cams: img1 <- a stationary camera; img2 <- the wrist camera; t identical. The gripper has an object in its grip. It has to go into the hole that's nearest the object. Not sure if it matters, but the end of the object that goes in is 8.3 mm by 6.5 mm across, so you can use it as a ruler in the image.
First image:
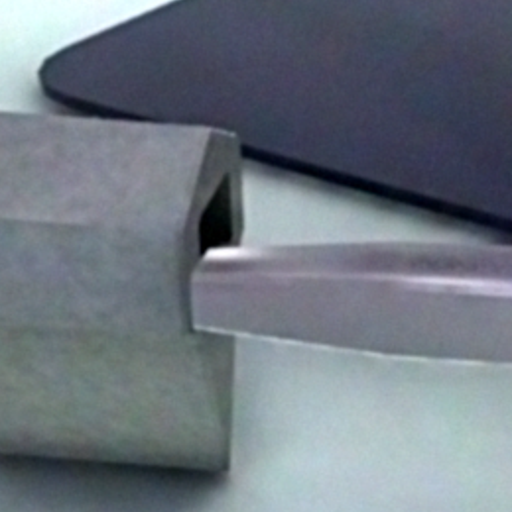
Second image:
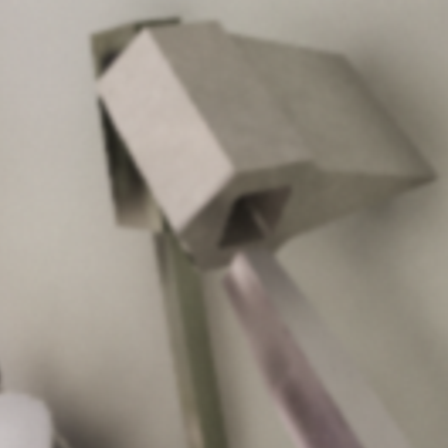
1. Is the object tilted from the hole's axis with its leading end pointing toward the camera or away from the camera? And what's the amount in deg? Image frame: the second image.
away, 1.1 degrees
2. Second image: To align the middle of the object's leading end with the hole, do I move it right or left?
right
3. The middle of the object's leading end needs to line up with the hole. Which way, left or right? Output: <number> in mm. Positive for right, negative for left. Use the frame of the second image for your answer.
4
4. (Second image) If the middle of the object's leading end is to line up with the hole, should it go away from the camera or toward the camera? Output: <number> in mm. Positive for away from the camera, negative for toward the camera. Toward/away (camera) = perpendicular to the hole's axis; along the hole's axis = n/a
-7
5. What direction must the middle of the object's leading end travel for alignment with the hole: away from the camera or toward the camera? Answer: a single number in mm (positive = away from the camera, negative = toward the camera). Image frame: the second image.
-7
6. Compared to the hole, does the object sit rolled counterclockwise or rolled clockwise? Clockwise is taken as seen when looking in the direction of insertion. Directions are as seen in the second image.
clockwise
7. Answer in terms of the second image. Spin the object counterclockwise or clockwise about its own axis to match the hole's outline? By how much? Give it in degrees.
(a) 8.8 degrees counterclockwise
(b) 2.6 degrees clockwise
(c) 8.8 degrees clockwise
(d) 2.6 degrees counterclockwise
a
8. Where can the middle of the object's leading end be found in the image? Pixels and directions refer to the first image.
x=200, y=287
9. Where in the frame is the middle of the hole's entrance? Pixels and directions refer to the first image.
x=216, y=229
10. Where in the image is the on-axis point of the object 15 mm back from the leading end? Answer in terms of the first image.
x=385, y=297
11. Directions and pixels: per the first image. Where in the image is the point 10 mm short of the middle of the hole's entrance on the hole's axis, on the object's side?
x=330, y=238
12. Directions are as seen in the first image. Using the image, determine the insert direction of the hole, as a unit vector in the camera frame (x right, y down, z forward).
[-1.00, -0.07, 0.02]
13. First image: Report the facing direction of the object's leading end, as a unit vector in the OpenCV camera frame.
[-1.00, -0.05, 0.03]
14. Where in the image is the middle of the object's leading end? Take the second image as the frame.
x=245, y=266
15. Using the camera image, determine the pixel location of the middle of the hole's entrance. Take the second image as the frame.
x=254, y=217
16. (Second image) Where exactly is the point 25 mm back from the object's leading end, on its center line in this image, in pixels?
x=346, y=437
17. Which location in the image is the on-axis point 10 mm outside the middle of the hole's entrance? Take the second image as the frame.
x=296, y=283
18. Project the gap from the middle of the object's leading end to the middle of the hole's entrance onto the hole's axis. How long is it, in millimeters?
1 mm
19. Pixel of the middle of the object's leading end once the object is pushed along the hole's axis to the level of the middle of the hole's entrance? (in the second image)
x=242, y=260
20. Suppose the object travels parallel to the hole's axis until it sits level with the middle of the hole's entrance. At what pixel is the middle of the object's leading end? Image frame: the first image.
x=189, y=286
